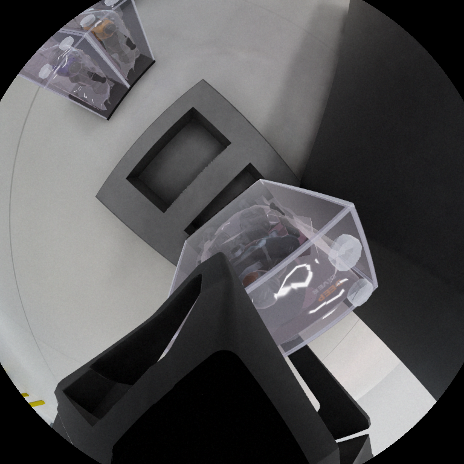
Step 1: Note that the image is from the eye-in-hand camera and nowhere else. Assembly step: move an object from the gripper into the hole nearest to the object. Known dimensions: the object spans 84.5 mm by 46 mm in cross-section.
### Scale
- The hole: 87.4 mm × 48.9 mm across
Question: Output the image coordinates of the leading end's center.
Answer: (237, 227)
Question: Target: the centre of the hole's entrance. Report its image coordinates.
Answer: (234, 214)
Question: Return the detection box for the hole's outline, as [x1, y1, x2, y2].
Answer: [183, 162, 282, 261]
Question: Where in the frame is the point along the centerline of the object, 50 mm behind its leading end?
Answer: (247, 251)
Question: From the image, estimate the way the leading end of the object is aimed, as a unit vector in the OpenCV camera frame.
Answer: [-0.11, -0.33, 0.94]
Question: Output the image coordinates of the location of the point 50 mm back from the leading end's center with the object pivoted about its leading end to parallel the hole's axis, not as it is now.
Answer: (253, 249)
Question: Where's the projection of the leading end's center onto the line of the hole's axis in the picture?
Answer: (236, 216)
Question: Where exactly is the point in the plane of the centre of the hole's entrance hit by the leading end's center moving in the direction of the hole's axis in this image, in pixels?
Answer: (235, 225)
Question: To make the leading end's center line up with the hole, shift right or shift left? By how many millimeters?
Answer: left, 0.6 mm
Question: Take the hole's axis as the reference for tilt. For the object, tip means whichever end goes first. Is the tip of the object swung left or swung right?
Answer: It's swung right.
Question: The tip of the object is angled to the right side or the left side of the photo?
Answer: It is angled to the right side.
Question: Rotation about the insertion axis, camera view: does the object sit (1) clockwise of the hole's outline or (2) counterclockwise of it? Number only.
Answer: 1
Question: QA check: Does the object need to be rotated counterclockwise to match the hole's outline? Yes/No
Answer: Yes
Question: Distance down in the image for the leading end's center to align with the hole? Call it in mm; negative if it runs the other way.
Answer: -10.7
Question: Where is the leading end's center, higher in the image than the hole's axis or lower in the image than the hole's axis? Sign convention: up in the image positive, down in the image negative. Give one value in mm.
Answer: -10.7
